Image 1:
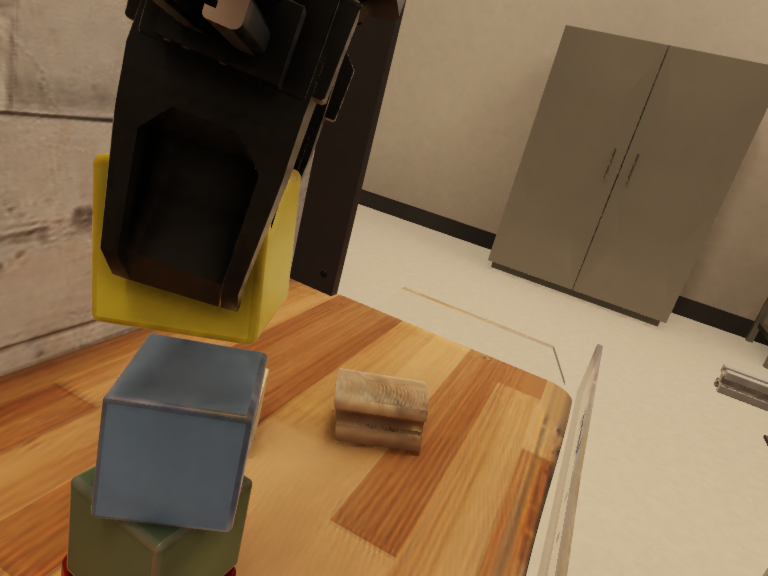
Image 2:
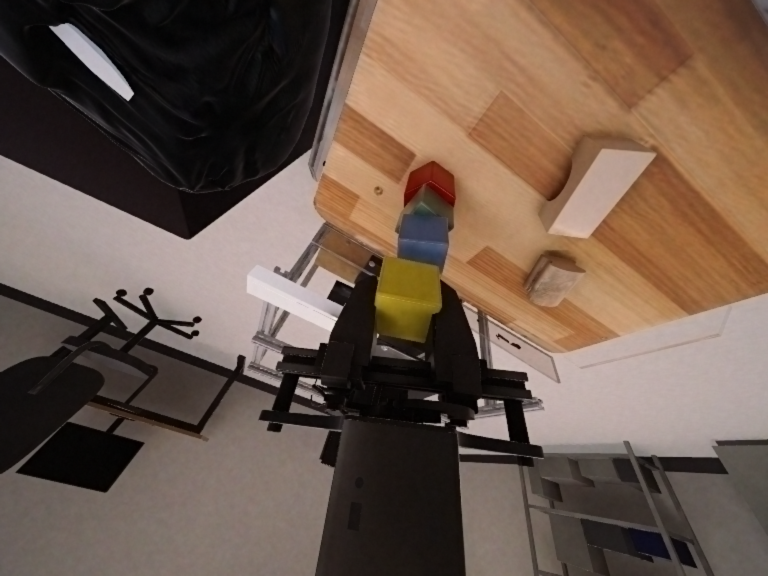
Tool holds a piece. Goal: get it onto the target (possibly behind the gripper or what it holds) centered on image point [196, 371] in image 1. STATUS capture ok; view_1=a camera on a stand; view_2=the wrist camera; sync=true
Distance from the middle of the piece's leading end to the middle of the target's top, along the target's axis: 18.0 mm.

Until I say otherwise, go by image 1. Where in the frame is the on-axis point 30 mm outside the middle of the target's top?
(215, 245)

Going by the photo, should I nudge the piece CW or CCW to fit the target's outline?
Nudge it 8° CCW.

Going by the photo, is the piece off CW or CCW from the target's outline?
It's off 8° CW.

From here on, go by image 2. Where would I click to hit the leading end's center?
(406, 280)

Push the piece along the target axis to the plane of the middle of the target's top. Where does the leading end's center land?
(410, 260)

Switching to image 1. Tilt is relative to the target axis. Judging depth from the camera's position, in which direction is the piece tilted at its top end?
Away from the camera's position

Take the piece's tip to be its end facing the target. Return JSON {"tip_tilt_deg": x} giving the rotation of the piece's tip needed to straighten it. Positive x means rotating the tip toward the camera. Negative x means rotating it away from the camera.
{"tip_tilt_deg": -5}

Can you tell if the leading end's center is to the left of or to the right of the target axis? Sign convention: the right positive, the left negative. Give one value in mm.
-0.8

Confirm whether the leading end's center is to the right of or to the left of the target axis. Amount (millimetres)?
0.8 mm left

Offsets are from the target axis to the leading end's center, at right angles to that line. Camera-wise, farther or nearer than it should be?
Nearer

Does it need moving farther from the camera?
Yes.

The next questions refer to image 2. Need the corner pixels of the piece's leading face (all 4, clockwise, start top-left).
(384, 254), (439, 264), (425, 303), (377, 293)

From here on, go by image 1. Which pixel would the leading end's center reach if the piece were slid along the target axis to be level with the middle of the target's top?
(190, 385)

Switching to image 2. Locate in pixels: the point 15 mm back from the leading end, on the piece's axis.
(404, 299)

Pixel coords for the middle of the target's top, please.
(420, 261)

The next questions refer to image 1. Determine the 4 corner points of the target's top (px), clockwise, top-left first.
(148, 330), (269, 351), (253, 420), (100, 397)

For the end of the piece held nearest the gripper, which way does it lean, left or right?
left

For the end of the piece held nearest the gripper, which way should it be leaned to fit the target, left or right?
right

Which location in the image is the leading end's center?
(201, 309)
